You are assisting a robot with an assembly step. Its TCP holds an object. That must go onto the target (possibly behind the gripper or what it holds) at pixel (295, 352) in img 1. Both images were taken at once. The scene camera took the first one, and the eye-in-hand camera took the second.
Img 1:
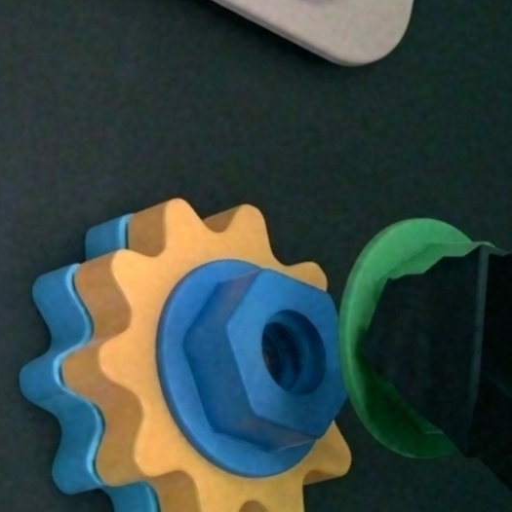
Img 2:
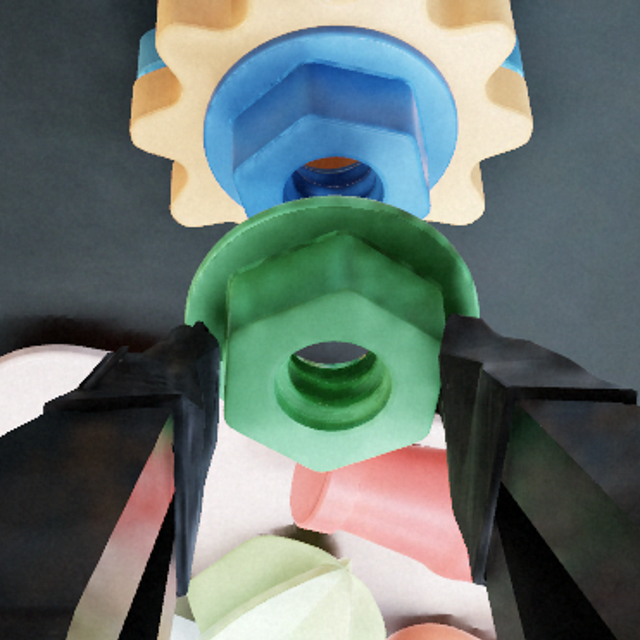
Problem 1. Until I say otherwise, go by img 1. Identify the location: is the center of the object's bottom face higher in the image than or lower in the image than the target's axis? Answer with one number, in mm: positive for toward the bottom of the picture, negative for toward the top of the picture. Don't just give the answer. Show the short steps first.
Leading end at (417, 338), target at (295, 352)
Gap along the axis ≈ 23.6 mm
Pushed straight on, it lands at (302, 370)
Its miss has a component of 18.8 px toward the bottom of the picture
Scale that way ≈ 6.66 px/mm
Offset = 18.8 / 6.66 = 2.8 mm
So: 2.8
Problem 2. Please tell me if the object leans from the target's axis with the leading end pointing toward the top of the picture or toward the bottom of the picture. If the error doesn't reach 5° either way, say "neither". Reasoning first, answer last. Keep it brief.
Leading end at (417, 338)
10 mm back along its center line: (471, 337)
If it were straight, that would be at (469, 323)
The difference has a component of 14.0 px toward the bottom of the picture
At about 7.14 px/mm, that's 14.0 / 7.14 = 2.0 mm
Its back end leans asin(2.0 / 10) = 12° that way, so its leading end points toward the top of the picture
So: up
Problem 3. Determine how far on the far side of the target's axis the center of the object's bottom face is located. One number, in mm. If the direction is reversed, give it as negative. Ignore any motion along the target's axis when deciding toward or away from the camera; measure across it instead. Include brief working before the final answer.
Img 1: leading end at (417, 338), target at (295, 352)
Img 2: leading end at (331, 319), target at (333, 196)
Let g be the gap along the axis, d the offset away from img 1's camera, and s the offset downward in img 1
s ≈ 2.8 mm
In img 1 it looks 17.3 mm out along the axis: 0.72 g + 0.69 d = 17.3
In img 2 it looks -0.9 mm across the axis (right is positive): -0.99 d - 0.15 s = -0.9
Solving: g = 23.6 mm, d = 0.5 mm
So: 0.5
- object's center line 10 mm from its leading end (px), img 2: (332, 373)
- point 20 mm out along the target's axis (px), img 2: (338, 312)
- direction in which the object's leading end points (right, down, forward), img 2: [0.02, -0.71, 0.71]
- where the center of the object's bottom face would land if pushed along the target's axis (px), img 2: (325, 180)
